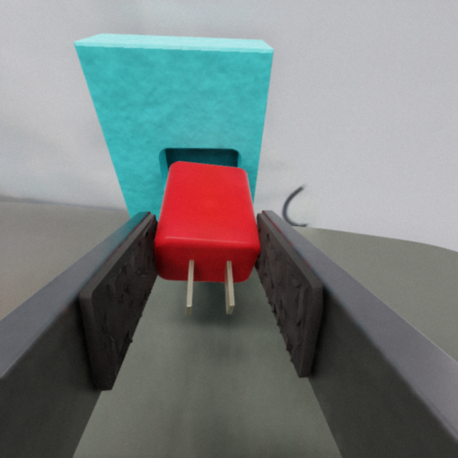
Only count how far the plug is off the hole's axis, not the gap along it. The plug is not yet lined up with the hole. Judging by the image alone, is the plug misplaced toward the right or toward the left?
Toward the right

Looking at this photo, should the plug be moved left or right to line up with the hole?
It should be moved left.

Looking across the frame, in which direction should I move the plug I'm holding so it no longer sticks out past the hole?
To the left.

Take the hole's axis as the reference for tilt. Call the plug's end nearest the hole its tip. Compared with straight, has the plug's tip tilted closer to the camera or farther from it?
Closer to the camera.

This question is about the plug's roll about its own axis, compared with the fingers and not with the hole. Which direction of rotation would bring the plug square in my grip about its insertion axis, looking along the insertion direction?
Counterclockwise

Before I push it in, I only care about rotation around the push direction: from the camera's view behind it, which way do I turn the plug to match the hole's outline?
Counterclockwise

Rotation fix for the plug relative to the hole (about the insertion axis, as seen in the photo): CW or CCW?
CCW

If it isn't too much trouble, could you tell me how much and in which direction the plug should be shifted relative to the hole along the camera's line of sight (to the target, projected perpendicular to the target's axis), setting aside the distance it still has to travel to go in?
2.9 mm toward the camera

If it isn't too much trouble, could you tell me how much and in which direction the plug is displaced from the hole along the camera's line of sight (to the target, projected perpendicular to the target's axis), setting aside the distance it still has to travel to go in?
2.9 mm away from the camera
